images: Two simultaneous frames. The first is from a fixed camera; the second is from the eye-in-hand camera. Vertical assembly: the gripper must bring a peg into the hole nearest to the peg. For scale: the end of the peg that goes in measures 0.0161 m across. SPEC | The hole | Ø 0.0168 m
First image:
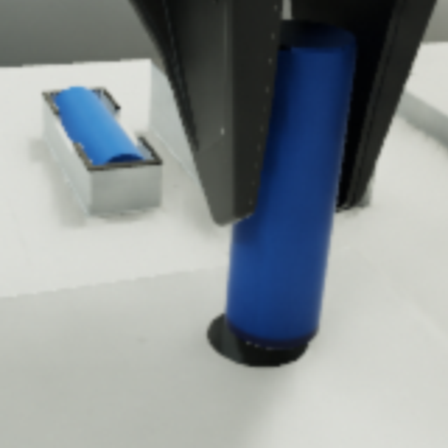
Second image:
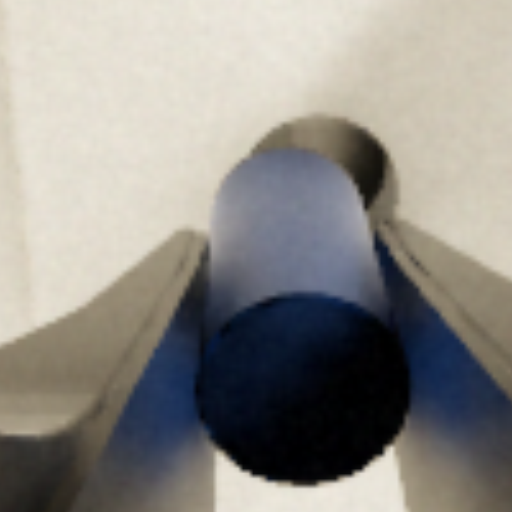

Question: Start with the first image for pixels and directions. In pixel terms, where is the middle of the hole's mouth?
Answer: [257, 335]
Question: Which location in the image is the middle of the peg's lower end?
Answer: [271, 323]
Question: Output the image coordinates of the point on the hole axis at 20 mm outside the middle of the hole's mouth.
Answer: [268, 229]
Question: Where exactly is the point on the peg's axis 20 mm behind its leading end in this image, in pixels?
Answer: [283, 218]
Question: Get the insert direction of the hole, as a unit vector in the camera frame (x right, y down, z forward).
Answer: [-0.06, 0.89, 0.46]
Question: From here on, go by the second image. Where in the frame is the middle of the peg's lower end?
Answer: [287, 217]
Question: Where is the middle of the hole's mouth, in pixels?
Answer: [318, 192]
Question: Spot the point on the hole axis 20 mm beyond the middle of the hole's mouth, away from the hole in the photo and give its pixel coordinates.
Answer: [327, 245]
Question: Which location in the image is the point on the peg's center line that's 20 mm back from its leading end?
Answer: [291, 273]
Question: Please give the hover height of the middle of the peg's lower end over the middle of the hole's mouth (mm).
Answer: 0.3
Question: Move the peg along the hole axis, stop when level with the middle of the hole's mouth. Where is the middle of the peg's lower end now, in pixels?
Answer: [287, 216]
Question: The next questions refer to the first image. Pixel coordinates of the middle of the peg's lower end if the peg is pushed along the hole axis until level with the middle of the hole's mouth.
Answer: [271, 324]
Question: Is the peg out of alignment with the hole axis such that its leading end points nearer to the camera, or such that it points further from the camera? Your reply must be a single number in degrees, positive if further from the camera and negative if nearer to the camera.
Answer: -0.1
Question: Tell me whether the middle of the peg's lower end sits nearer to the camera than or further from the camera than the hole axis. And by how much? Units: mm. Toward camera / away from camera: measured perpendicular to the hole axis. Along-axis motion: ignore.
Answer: 3.7 mm further
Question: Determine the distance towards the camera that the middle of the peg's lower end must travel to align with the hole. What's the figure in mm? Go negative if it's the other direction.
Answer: 3.7
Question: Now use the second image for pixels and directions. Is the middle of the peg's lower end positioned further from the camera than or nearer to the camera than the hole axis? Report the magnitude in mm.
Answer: 2.2 mm further
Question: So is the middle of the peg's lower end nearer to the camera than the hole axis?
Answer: no
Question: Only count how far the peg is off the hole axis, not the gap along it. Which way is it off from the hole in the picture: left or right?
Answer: Left
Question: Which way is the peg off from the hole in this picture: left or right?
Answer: left
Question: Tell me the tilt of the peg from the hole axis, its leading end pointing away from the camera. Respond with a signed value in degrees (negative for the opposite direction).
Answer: 0.0
